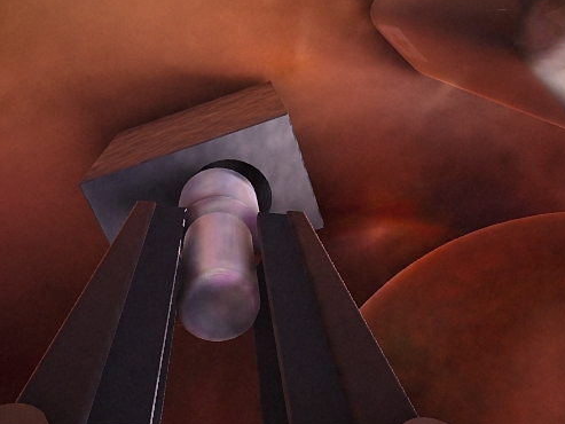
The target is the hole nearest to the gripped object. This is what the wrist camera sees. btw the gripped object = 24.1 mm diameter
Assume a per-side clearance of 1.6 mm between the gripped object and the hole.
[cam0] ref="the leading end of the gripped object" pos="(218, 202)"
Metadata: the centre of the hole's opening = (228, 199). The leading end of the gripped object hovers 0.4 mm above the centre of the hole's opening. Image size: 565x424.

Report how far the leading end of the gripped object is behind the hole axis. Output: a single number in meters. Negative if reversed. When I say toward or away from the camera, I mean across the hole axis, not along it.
0.0007
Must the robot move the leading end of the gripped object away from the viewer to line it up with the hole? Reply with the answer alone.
No
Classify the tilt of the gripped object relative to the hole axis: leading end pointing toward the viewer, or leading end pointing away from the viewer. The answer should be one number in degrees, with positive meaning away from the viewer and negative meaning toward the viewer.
1
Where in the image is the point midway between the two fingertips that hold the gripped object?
(218, 251)
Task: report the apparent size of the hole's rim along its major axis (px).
86 px
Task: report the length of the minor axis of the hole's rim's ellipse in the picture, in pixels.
77 px
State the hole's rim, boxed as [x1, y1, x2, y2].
[185, 159, 271, 237]
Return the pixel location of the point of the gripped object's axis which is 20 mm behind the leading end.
(218, 237)
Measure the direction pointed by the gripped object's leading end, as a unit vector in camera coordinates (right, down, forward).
[-0.05, -0.27, 0.96]
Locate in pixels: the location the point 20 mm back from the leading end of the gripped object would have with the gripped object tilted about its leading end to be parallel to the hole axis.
(216, 238)
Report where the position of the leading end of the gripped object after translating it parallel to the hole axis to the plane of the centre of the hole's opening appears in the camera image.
(218, 201)
